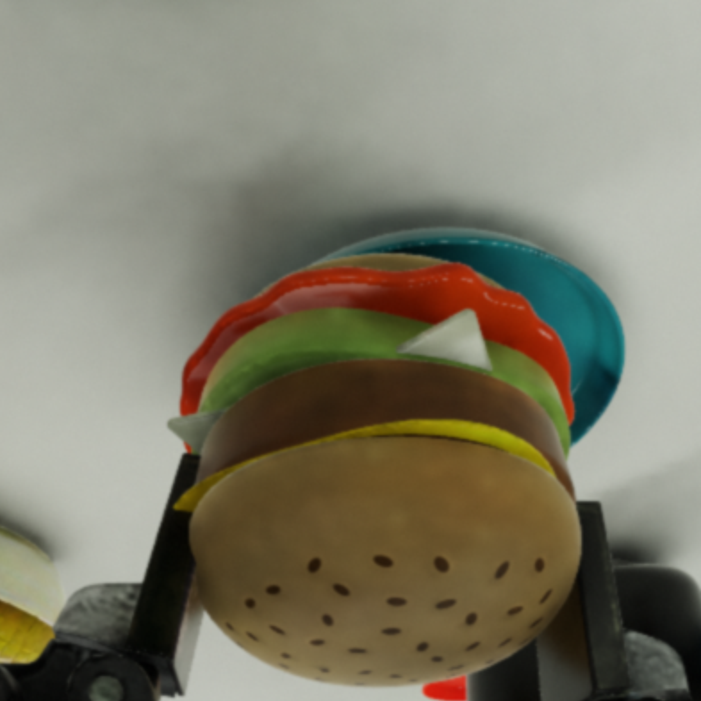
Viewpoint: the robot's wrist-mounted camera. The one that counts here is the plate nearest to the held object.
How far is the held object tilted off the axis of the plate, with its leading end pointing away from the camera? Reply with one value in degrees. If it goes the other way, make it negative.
4

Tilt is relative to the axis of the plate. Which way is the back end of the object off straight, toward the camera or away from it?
Toward the camera, by 4°.

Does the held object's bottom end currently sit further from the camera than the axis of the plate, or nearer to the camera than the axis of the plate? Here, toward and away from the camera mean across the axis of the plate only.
Nearer

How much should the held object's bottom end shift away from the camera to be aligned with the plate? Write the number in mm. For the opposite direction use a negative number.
19

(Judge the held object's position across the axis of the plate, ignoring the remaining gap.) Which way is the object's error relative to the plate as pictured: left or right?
Left

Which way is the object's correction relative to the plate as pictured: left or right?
Right

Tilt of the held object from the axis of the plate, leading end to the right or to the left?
Right

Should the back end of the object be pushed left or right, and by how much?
Right, 2°

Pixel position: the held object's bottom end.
(381,383)

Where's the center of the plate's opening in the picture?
(429,404)

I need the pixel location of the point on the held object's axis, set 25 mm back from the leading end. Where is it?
(385,476)

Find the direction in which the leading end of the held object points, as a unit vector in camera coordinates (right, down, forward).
[-0.01, -0.53, 0.85]

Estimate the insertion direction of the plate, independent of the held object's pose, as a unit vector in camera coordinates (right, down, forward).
[-0.06, -0.58, 0.81]

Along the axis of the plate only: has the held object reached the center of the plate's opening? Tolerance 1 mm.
No

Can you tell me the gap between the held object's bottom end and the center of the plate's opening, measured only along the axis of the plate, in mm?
7 mm

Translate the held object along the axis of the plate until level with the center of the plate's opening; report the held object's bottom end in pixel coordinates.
(379,358)
